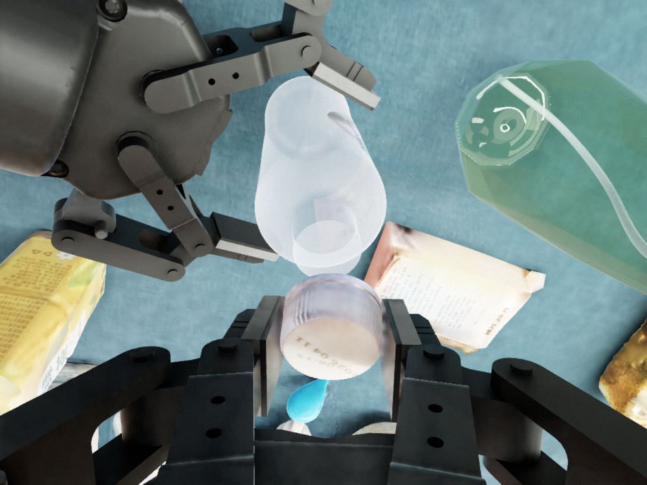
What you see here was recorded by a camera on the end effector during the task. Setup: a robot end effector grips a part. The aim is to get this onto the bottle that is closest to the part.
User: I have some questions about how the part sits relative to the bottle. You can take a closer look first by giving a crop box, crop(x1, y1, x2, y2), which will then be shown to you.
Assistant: crop(230, 170, 450, 390)
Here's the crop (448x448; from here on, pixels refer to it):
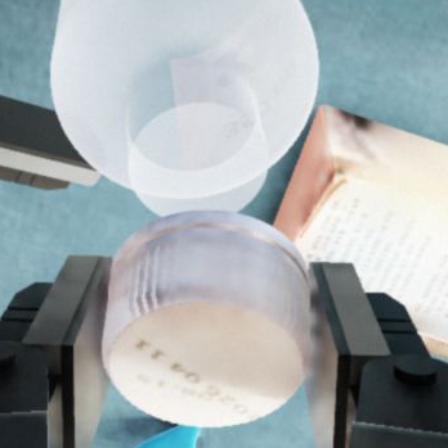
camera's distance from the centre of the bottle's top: 16.3 cm
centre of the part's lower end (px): x=209, y=283
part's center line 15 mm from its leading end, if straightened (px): x=219, y=343
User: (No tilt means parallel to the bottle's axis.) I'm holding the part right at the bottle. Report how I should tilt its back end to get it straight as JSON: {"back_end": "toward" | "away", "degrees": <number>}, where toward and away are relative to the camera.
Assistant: {"back_end": "toward", "degrees": 7}
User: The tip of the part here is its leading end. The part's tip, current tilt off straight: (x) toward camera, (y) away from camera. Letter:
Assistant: x
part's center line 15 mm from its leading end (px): x=207, y=354
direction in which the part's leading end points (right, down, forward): [0.04, -0.61, 0.79]
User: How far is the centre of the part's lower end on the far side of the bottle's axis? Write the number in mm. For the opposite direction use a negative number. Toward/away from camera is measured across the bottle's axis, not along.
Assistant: 12
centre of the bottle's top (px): x=198, y=165
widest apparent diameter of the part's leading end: 198 px
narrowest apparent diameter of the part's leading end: 138 px
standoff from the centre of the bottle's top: 19 mm
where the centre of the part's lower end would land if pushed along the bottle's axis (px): x=198, y=220
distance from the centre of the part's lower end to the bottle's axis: 12 mm
